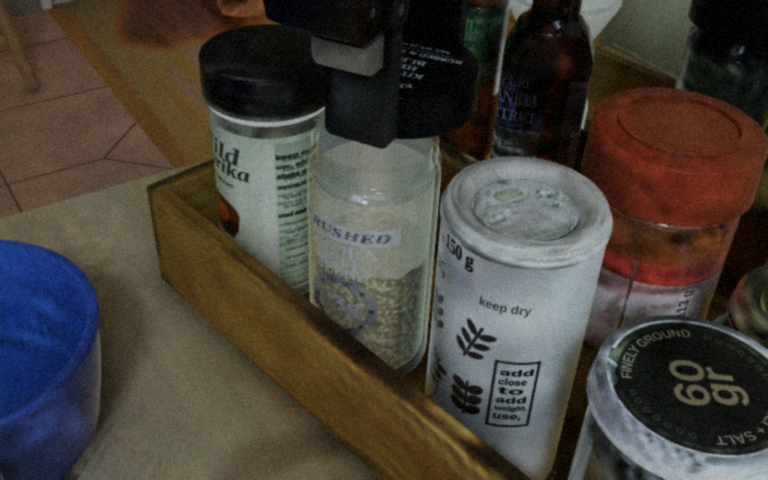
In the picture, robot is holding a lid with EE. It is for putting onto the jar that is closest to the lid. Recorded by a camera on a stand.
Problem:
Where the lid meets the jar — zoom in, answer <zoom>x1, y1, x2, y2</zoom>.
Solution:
<zoom>230, 0, 590, 360</zoom>
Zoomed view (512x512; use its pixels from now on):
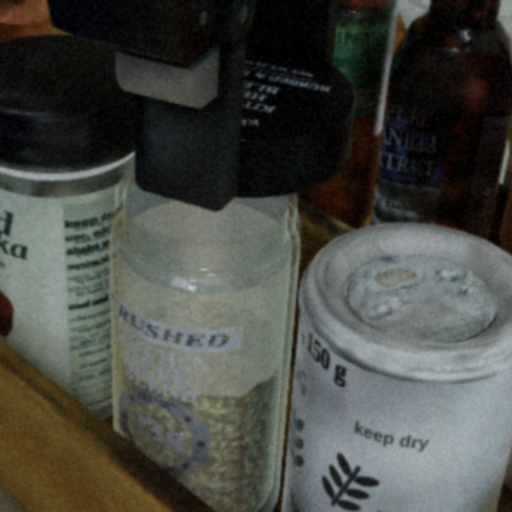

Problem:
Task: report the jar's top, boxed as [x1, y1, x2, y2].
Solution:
[114, 150, 296, 245]

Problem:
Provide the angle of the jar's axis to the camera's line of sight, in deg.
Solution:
59 degrees

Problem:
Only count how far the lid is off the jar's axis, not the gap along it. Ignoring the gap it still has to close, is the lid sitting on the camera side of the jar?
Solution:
Yes

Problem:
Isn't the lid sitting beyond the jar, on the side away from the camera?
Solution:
No

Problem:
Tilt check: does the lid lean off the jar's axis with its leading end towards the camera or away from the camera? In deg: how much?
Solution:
0 degrees

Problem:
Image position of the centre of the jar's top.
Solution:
(206, 195)

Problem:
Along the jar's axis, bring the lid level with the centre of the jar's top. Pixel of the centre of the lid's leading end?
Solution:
(240, 203)

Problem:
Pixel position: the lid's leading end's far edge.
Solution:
(244, 94)

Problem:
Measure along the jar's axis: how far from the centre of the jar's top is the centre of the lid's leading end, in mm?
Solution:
16 mm

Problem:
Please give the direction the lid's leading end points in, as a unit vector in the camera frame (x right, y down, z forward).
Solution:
[-0.04, 0.79, 0.61]

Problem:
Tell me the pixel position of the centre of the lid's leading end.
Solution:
(243, 143)

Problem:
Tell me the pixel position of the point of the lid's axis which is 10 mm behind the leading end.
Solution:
(245, 103)
